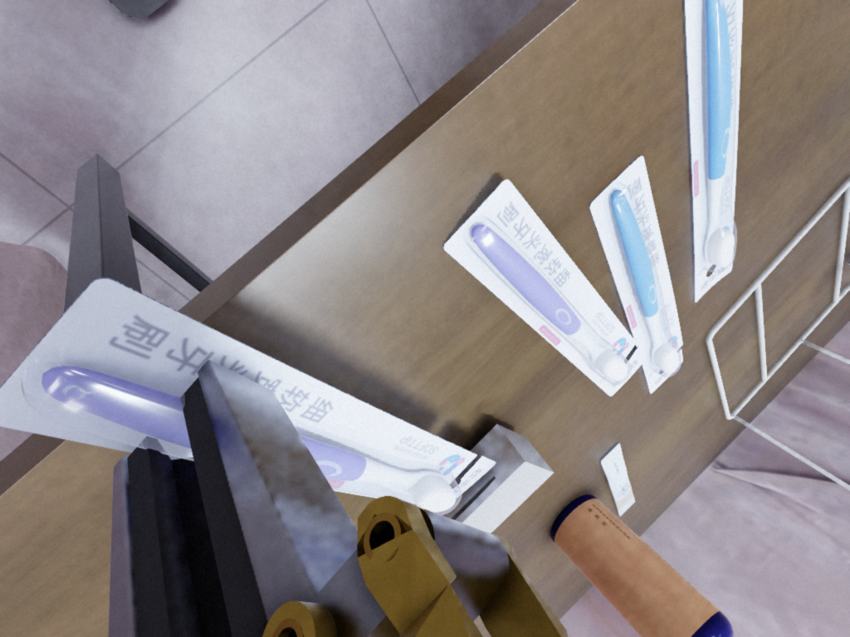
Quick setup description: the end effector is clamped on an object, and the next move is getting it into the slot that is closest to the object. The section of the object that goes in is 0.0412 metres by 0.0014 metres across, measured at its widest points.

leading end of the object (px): (471, 485)
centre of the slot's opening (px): (470, 501)
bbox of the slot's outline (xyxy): [446, 476, 494, 526]
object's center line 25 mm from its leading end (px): (452, 479)
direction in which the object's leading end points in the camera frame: [0.48, 0.40, 0.78]
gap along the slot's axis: 3 mm
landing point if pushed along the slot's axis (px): (474, 486)
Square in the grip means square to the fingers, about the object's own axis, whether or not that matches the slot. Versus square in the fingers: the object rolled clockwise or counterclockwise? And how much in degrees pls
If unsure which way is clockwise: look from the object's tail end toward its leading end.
8° clockwise
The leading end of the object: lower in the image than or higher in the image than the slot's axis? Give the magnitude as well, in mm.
9 mm higher
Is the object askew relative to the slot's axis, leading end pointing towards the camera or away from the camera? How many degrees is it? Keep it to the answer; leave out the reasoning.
9° away
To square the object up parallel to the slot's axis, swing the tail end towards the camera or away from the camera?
away
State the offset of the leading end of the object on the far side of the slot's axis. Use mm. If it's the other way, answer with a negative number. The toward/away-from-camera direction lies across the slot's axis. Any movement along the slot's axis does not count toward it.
-1
